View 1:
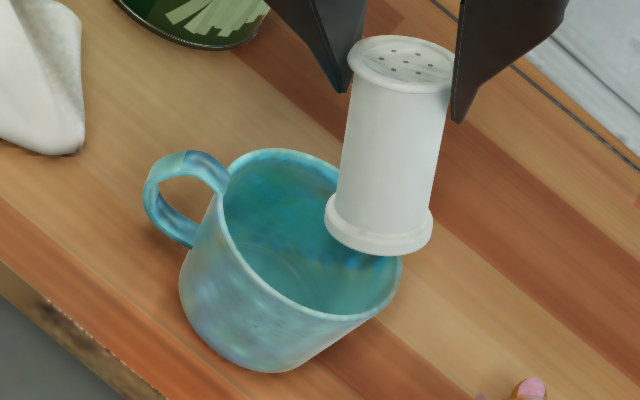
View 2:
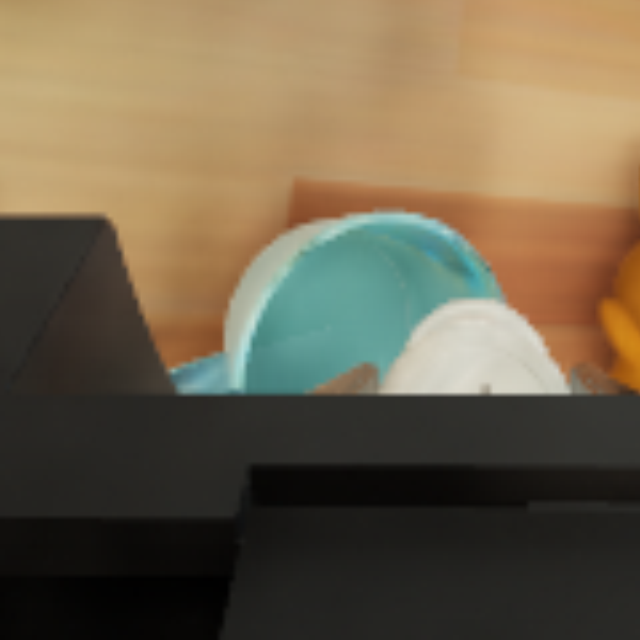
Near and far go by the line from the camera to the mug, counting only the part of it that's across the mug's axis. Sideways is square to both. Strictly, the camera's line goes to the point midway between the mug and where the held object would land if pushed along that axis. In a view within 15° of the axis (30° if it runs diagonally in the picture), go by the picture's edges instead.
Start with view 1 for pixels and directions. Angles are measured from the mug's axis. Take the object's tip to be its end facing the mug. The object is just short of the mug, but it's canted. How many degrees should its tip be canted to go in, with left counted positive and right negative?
+26°

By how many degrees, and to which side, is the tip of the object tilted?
26° to the right

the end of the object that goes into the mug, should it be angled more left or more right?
left

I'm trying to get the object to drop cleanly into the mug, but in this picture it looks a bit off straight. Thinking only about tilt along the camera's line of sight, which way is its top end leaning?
Away from the camera

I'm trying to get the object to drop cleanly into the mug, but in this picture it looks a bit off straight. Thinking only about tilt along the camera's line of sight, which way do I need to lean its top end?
Toward the camera

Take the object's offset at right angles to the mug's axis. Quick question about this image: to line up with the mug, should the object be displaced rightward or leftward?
It should be displaced leftward.

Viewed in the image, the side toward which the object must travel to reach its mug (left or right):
Left

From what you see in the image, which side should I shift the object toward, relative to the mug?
The left
